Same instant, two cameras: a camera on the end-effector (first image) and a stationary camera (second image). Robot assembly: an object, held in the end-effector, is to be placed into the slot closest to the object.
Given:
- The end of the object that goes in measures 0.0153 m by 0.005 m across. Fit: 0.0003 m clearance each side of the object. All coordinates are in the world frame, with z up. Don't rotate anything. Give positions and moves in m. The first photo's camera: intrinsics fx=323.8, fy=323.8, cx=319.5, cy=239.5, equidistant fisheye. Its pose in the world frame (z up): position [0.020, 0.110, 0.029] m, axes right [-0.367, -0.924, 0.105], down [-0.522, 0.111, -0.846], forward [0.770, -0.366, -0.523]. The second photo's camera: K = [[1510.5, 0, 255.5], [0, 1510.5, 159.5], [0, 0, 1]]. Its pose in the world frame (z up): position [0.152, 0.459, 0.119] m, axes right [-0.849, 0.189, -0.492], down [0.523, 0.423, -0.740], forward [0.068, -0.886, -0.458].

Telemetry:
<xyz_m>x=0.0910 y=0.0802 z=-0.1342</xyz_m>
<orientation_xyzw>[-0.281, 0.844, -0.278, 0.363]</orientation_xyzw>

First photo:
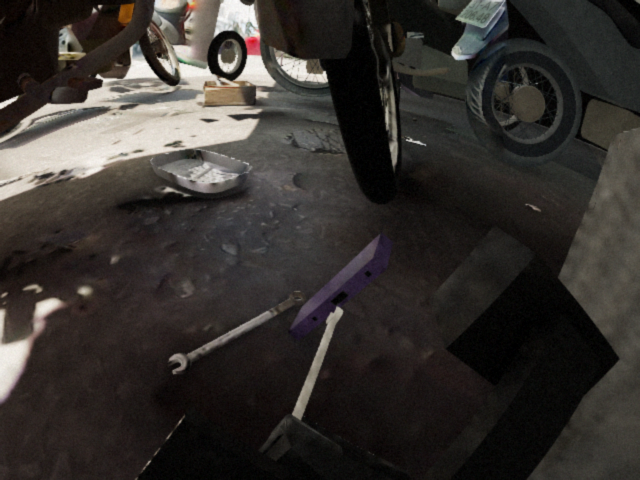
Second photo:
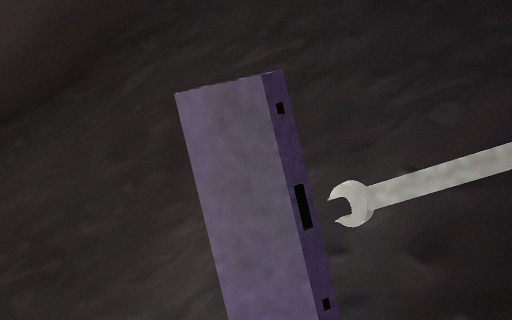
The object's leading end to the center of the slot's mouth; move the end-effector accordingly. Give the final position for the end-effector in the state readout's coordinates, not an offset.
x=0.0998 y=0.0745 z=-0.1305

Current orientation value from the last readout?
[-0.281, 0.844, -0.278, 0.363]
